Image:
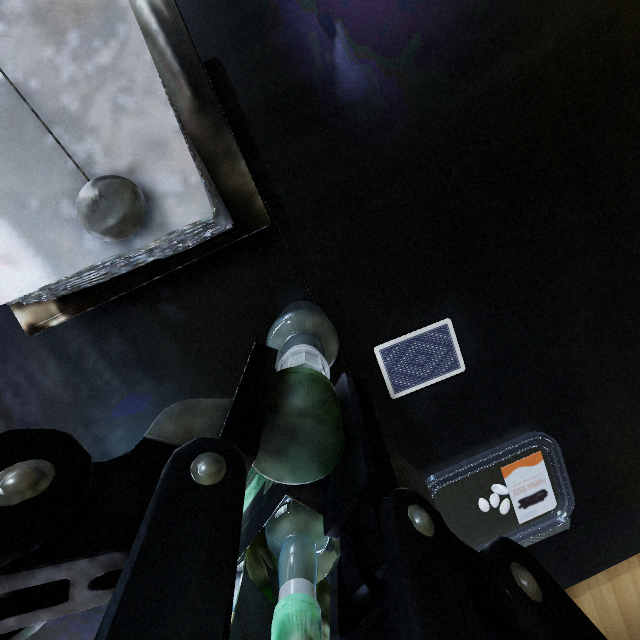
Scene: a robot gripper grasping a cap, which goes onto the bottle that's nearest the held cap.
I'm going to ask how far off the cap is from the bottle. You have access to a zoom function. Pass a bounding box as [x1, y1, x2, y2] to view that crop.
[200, 300, 390, 490]
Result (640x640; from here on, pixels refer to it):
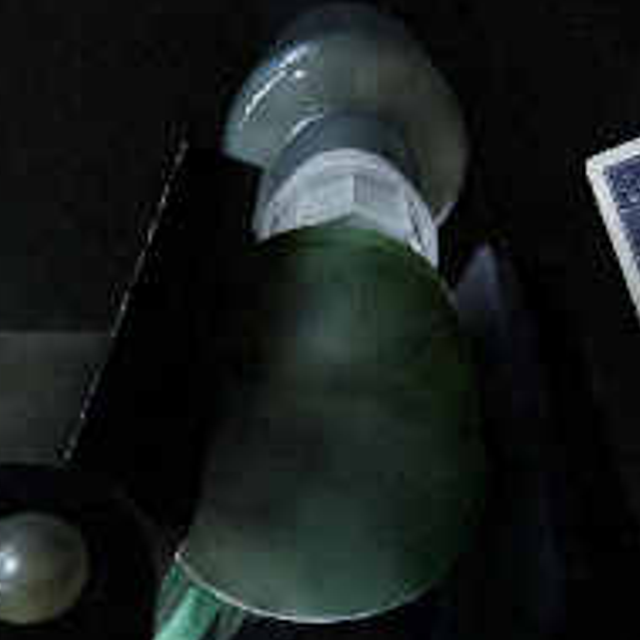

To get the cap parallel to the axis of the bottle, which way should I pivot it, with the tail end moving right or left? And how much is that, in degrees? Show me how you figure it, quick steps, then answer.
Leading end at [330, 335]
20 mm back along its center line: [323, 510]
If it were straight, that would be at [325, 458]
The difference has a component of 2.3 px left
At about 13.66 px/mm, that's 2.3 / 13.66 = 0.2 mm
Its tail end leans asin(0.2 / 20) = 1° that way, so its leading end points right
Answer: right, 1 deg

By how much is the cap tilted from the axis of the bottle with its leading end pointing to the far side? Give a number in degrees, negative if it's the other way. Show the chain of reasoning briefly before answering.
Leading end at [330, 335]
20 mm back along its center line: [323, 510]
If it were straight, that would be at [325, 458]
The difference has a component of 56.1 px to the far side
At about 12.58 px/mm, that's 56.1 / 12.58 = 4.5 mm
Its tail end leans asin(4.5 / 20) = 13° that way, so its leading end points to the near side
Answer: -13

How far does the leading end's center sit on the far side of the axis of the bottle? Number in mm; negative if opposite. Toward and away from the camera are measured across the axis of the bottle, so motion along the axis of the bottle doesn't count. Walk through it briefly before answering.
Leading end at [330, 335], bottle at [348, 282]
Gap along the axis ≈ 21.9 mm
Pushed straight on, it lands at [332, 255]
Its miss has a component of 27.3 px to the near side
Scale that way ≈ 7.92 px/mm
Offset = 27.3 / 7.92 = 3.4 mm
Answer: -3.4
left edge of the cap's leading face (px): [197, 336]
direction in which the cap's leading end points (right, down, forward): [-0.05, -0.36, 0.93]
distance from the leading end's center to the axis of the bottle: 3.9 mm
